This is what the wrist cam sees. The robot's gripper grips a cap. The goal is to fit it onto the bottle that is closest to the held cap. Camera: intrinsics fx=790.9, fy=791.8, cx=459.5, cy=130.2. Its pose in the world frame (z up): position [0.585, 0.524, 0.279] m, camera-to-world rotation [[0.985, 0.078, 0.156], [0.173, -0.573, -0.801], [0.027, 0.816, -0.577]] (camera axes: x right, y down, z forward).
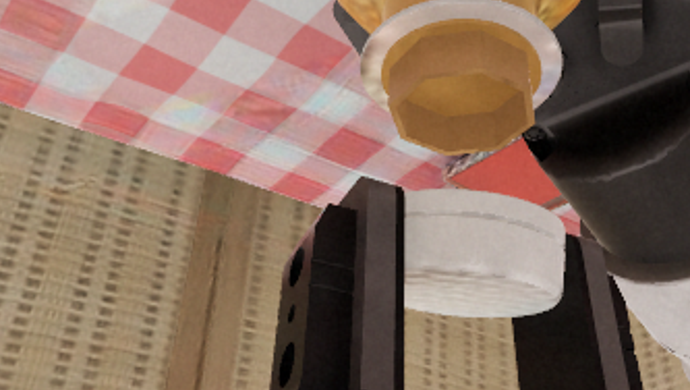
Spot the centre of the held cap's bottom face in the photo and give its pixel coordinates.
(467, 224)
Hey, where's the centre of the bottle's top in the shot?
(462, 115)
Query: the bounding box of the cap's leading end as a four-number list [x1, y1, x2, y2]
[370, 188, 564, 253]
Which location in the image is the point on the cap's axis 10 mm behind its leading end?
(462, 277)
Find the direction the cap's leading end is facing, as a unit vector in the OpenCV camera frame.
[0.08, -0.90, 0.43]
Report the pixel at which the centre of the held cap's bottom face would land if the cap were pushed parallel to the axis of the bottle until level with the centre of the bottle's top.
(463, 116)
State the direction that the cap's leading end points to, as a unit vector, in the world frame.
[0.08, 0.19, -0.98]
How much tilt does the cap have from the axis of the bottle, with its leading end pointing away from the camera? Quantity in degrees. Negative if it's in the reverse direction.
-10
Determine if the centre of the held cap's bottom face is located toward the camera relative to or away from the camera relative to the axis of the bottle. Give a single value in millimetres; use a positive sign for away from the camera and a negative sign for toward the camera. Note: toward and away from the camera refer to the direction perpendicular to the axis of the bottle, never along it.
0
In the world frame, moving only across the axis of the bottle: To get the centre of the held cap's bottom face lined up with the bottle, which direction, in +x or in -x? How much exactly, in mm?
0 mm
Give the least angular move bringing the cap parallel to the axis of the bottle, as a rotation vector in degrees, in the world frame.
[-11, 4, 0]
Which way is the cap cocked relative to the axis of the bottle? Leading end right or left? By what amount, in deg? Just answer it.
right, 6°
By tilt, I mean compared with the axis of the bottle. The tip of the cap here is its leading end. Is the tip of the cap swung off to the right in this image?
Yes.
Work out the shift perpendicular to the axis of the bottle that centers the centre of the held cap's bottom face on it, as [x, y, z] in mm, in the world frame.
[-0.1, 0.3, 0.0]
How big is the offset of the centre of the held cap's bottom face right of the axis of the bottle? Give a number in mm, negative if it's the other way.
0
